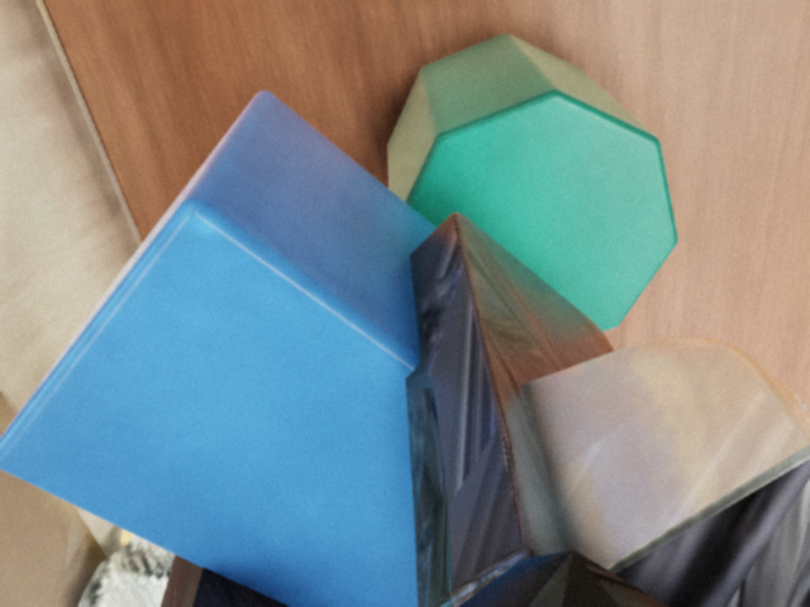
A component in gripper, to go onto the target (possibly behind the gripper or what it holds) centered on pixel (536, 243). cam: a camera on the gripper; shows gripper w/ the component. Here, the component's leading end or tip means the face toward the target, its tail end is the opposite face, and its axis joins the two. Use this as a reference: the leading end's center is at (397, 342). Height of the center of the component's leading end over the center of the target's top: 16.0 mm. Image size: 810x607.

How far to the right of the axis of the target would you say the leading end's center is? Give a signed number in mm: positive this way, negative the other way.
-20.2
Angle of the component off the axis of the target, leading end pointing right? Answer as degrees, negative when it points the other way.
0.5
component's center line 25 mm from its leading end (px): (401, 503)
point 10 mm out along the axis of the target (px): (552, 279)
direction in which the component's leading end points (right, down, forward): [-0.02, -0.52, 0.85]
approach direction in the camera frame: [-0.03, -0.52, 0.85]
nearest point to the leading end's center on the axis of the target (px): (563, 304)
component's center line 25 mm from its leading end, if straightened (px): (403, 504)
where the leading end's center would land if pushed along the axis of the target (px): (394, 277)
